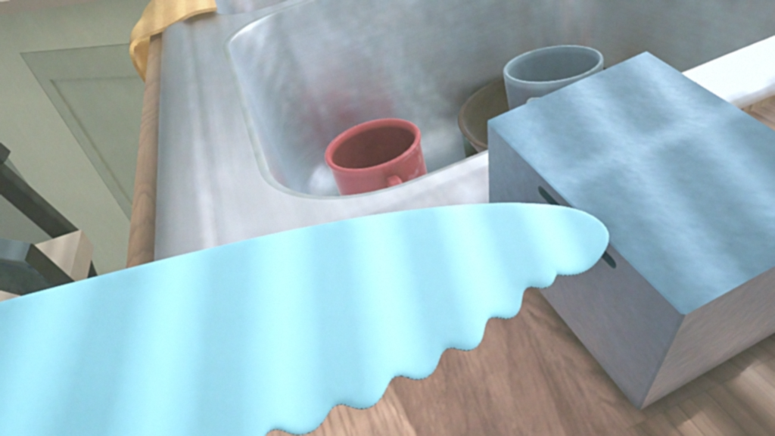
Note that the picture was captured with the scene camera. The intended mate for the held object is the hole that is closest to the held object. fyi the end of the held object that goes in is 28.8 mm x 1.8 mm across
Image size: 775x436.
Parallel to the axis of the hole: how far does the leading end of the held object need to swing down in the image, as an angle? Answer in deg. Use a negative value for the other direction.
-10

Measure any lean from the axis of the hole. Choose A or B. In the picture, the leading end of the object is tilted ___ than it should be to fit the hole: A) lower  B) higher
A

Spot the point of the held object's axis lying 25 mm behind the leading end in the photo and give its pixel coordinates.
x=504, y=250

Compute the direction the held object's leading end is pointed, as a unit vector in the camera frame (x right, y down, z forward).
[0.93, -0.19, 0.32]

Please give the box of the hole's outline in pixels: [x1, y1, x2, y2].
[538, 187, 616, 267]

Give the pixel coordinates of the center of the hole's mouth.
x=574, y=224

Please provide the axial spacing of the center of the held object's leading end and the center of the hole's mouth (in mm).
3.3

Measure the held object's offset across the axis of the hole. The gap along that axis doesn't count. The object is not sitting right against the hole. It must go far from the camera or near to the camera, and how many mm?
Far from the camera, by 18.0 mm.

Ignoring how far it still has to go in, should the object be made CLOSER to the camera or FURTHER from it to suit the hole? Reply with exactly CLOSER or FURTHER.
FURTHER

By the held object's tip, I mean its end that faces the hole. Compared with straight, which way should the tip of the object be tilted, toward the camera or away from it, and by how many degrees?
Toward the camera, 11°

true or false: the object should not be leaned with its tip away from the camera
true

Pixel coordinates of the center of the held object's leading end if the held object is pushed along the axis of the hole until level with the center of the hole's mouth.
x=616, y=219

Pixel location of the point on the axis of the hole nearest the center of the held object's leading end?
x=563, y=230
